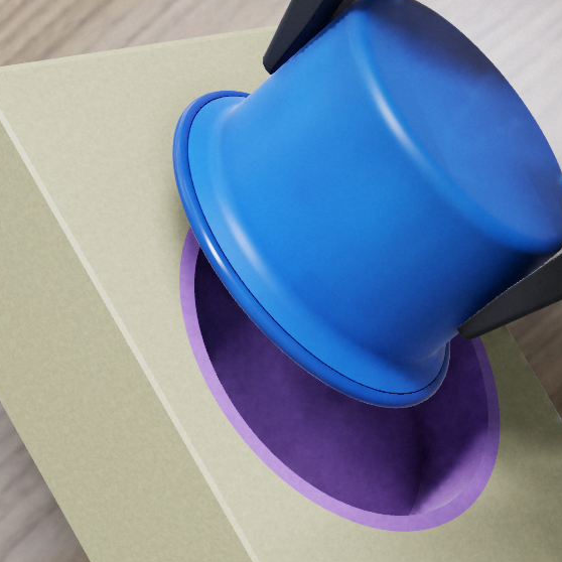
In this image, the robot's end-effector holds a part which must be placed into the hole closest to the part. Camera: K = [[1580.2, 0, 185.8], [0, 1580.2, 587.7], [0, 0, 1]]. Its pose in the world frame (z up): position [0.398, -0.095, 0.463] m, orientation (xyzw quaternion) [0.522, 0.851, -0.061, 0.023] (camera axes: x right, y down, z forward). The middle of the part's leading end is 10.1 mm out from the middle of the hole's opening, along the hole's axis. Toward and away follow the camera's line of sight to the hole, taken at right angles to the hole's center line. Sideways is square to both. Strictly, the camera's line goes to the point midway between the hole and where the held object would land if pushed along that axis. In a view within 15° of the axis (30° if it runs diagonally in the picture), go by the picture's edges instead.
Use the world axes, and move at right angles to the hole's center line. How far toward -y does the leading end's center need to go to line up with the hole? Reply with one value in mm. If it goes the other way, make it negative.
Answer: -19.5
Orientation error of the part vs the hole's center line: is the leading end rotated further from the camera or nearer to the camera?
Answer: Nearer
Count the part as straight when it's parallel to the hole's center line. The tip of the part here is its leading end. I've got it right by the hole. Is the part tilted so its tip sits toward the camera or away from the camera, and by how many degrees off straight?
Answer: Tip toward the camera, 11°
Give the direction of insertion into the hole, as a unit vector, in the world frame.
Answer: [0.56, -0.41, -0.72]
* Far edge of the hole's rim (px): x=431, y=273
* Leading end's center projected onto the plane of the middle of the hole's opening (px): x=286, y=274
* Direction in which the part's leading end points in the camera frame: [-0.64, 0.46, 0.62]
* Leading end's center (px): x=313, y=250
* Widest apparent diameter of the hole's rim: 370 px
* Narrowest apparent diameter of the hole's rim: 236 px
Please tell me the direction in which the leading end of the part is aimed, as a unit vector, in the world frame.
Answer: [0.68, -0.44, -0.58]
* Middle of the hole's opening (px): x=349, y=347
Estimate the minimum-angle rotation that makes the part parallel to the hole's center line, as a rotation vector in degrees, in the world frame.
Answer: [5, 10, -2]
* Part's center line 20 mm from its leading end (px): x=378, y=194
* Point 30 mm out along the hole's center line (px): x=436, y=277
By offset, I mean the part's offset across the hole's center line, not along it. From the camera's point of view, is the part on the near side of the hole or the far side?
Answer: The near side.
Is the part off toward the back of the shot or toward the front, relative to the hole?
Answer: Toward the front
